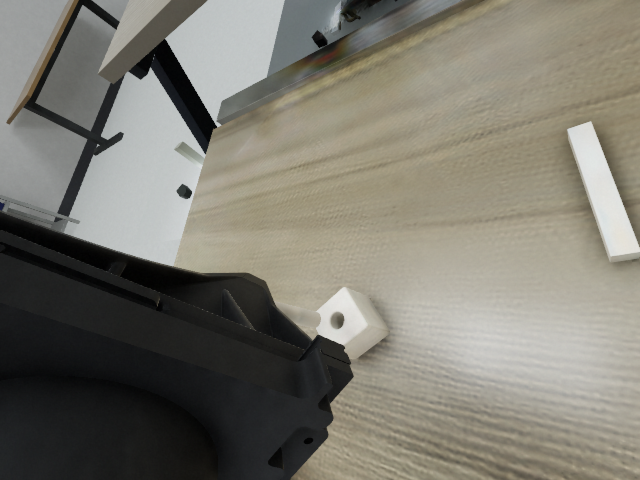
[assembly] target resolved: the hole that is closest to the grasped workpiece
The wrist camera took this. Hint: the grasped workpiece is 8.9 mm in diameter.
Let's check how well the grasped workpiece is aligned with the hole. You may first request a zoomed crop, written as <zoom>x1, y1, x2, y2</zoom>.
<zoom>250, 270, 350, 370</zoom>
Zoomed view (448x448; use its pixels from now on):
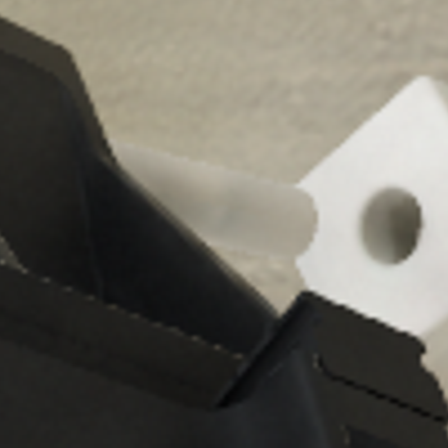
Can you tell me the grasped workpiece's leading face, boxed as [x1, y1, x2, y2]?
[268, 188, 319, 261]
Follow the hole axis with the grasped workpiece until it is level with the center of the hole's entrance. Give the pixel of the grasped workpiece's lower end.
[366, 243]
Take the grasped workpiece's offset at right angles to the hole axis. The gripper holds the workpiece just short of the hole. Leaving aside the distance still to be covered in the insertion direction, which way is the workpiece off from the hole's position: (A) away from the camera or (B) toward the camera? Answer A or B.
A
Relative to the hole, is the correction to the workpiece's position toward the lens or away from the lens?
Toward the lens
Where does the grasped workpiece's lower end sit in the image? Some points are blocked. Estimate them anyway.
[293, 224]
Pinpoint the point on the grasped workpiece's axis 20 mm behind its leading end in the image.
[169, 195]
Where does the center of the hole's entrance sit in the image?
[387, 225]
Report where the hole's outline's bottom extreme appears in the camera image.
[378, 265]
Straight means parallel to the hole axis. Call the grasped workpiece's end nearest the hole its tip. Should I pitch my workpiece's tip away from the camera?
Yes.
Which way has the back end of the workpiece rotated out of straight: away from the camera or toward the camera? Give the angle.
Away from the camera, 8°
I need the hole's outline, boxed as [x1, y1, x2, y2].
[355, 185, 421, 265]
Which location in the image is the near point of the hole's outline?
[419, 233]
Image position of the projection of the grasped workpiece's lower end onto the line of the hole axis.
[315, 205]
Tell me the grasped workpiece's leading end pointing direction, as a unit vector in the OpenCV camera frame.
[0.70, 0.32, 0.64]
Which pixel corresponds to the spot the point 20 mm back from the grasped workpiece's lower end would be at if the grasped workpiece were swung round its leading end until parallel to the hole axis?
[185, 197]
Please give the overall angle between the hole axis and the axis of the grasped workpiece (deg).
8 degrees
